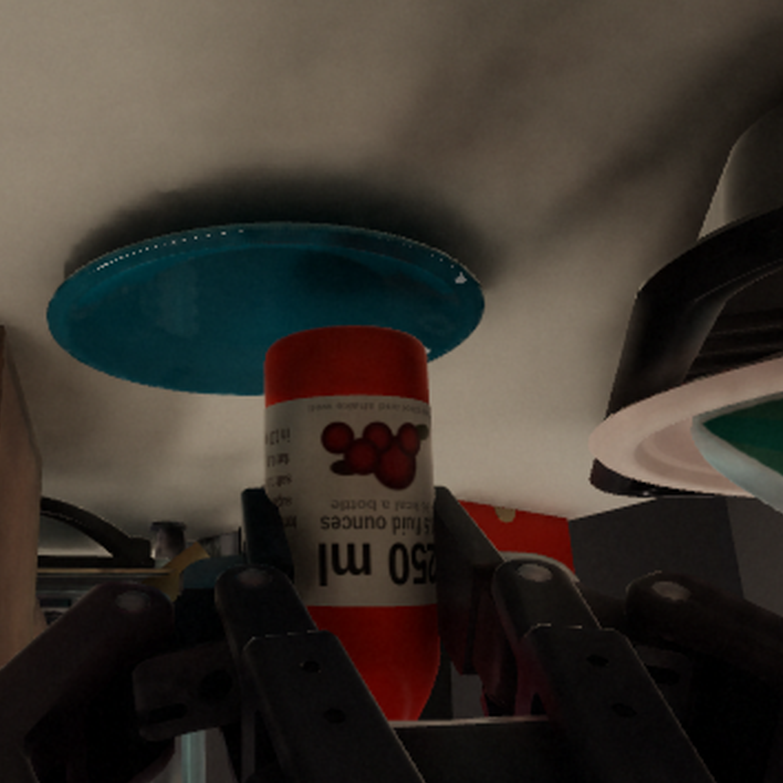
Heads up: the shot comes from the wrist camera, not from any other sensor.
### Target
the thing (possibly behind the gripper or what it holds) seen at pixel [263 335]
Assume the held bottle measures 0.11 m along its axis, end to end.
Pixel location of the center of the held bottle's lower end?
x=344, y=342
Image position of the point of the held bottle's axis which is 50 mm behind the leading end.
x=350, y=585
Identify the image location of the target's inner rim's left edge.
x=77, y=345
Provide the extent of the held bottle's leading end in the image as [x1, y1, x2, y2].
[269, 321, 421, 360]
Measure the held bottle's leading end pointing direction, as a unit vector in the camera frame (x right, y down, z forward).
[0.00, -0.98, 0.18]
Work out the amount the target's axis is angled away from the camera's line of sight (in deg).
68.8°
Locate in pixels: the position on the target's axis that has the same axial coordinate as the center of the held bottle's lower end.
x=264, y=368
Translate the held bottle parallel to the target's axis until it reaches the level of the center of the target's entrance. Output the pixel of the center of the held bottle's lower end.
x=342, y=307
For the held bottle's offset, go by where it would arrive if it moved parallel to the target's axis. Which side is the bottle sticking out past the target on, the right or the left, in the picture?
right
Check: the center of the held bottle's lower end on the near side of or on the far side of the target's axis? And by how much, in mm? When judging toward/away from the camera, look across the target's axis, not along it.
near side, 14.2 mm
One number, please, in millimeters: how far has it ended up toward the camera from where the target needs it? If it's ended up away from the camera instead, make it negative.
+14.2 mm
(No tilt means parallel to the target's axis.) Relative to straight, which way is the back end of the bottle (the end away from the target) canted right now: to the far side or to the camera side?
Far side
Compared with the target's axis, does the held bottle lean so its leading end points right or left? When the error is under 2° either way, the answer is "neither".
neither
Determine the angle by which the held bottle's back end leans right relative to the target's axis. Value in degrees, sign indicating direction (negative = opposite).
-1.4
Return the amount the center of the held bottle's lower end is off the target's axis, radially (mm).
22.6 mm
